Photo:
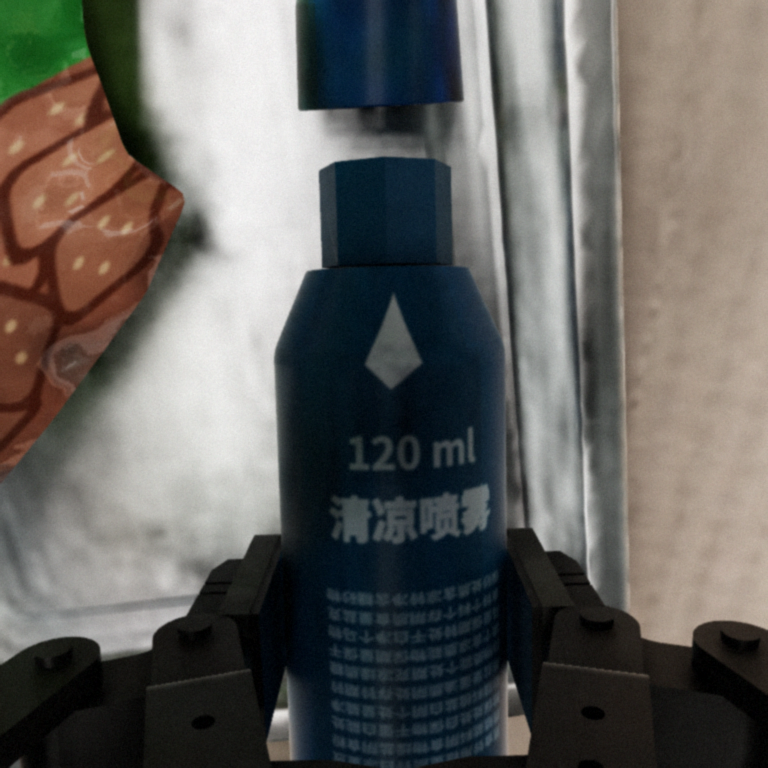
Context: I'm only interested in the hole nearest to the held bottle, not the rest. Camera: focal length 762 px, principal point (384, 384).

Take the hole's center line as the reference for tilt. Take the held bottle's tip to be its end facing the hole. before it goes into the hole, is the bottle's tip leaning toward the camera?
no
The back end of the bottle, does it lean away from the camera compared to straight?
No
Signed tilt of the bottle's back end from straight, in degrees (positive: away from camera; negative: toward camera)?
-13.6°
